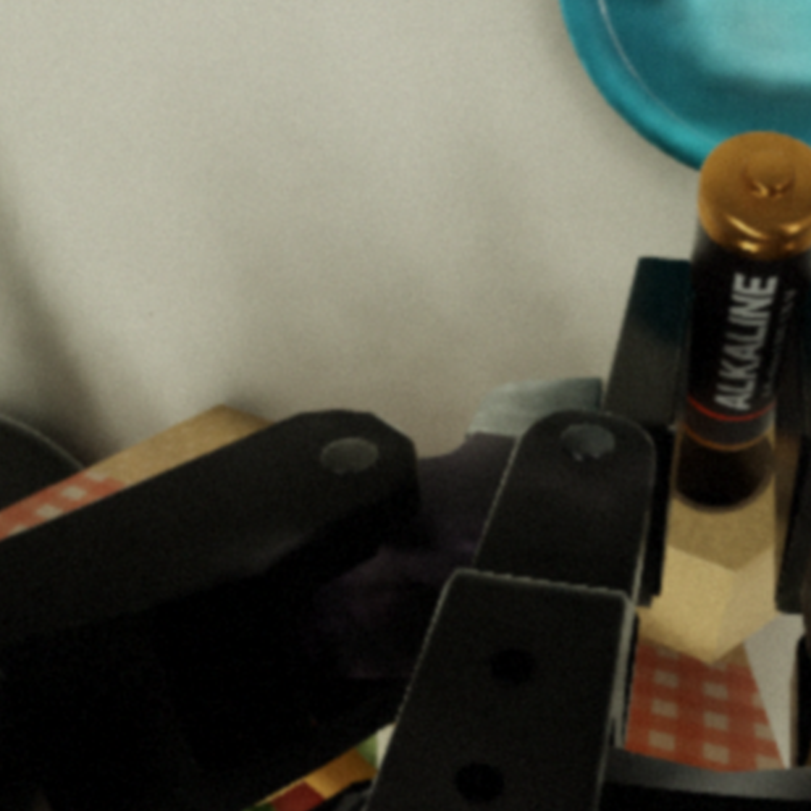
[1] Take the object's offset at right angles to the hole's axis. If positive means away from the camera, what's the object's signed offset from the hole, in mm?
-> -7.0 mm

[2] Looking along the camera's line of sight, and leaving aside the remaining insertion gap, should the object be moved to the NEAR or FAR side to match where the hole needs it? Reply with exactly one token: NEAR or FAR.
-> FAR
